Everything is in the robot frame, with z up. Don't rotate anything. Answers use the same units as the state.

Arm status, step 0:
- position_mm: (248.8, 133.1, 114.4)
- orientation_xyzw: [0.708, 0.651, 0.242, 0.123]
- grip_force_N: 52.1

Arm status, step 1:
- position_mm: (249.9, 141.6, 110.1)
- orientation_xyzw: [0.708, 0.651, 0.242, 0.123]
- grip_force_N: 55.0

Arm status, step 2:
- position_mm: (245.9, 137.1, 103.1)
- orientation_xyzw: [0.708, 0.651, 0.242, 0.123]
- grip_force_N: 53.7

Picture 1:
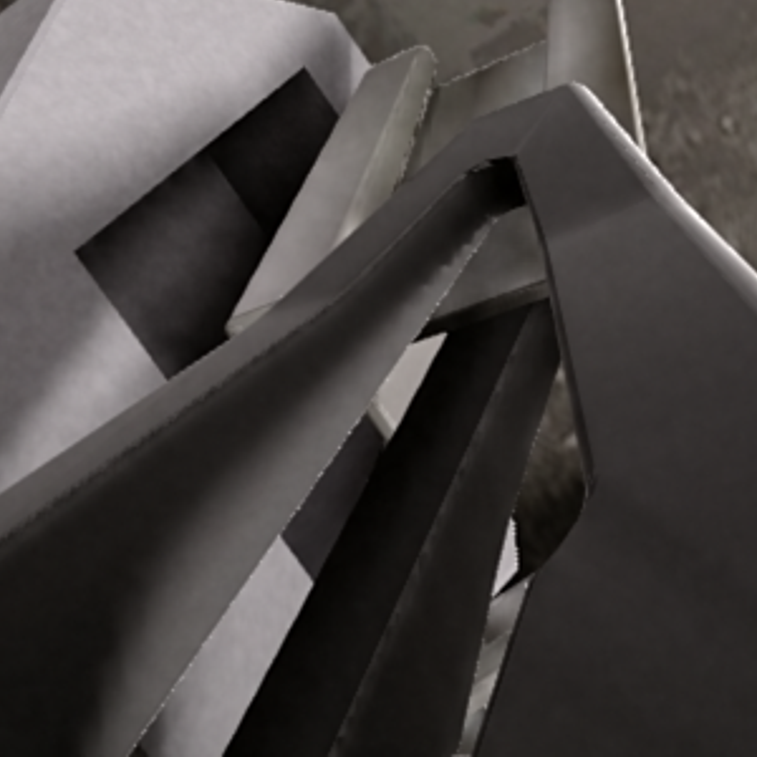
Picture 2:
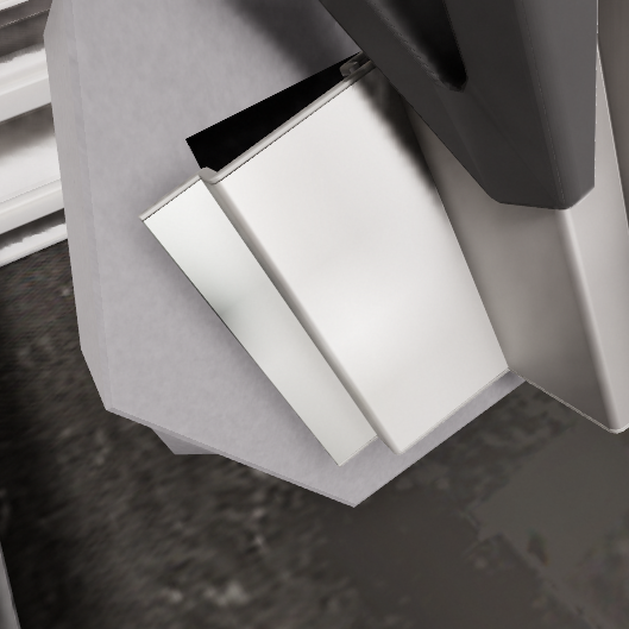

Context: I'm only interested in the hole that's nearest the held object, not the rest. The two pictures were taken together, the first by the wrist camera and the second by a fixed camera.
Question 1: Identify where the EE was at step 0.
(248.8, 133.1, 114.4)
